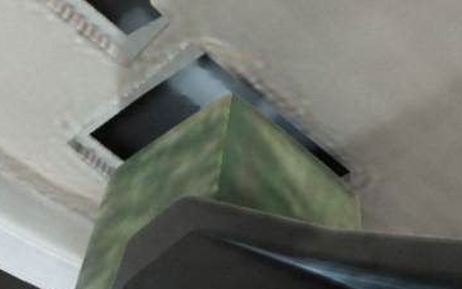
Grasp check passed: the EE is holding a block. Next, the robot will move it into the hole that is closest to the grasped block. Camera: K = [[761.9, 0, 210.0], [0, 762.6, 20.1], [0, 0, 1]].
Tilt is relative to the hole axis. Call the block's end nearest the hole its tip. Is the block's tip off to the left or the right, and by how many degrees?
The left, 2°
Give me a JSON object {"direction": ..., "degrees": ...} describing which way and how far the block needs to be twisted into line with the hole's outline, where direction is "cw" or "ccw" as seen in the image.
{"direction": "ccw", "degrees": 2}
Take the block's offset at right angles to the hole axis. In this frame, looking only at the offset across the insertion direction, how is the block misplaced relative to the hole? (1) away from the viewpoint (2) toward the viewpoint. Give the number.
2
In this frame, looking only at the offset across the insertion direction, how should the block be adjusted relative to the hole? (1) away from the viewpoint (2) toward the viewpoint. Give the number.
1
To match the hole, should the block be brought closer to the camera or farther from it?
Farther
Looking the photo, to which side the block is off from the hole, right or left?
Right
